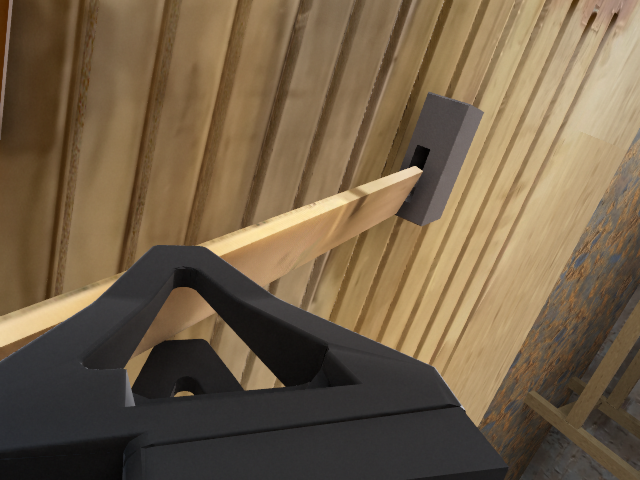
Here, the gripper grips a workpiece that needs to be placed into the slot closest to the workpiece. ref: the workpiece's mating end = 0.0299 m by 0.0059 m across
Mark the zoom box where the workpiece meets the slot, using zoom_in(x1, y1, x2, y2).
zoom_in(300, 110, 480, 290)
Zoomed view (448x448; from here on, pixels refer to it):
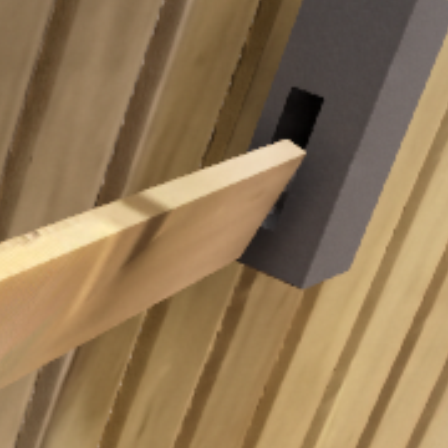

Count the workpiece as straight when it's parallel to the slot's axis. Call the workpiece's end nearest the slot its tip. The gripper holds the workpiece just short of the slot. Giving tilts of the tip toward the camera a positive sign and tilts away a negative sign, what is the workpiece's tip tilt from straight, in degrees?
+5°

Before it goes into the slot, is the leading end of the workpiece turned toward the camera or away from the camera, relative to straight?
toward
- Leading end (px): (262, 199)
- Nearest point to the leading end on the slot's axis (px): (277, 160)
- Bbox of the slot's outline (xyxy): [242, 86, 325, 231]

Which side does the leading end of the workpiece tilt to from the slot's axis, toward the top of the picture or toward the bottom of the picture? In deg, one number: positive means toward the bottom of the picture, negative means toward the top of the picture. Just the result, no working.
-7

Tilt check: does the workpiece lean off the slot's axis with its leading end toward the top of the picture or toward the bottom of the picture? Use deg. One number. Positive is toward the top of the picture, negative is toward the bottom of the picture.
7
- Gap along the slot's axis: 3.9 mm
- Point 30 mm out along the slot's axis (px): (237, 163)
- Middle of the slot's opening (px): (282, 159)
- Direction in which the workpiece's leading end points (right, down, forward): [0.55, -0.27, 0.79]
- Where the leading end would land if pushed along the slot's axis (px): (268, 198)

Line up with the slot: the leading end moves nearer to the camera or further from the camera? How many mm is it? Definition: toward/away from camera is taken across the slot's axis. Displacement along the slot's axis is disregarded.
4.3 mm nearer

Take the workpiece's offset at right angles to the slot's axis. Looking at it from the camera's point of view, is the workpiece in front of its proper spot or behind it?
behind

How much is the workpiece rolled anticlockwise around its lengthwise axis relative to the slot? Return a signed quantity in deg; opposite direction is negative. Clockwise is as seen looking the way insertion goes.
-14
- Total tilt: 9°
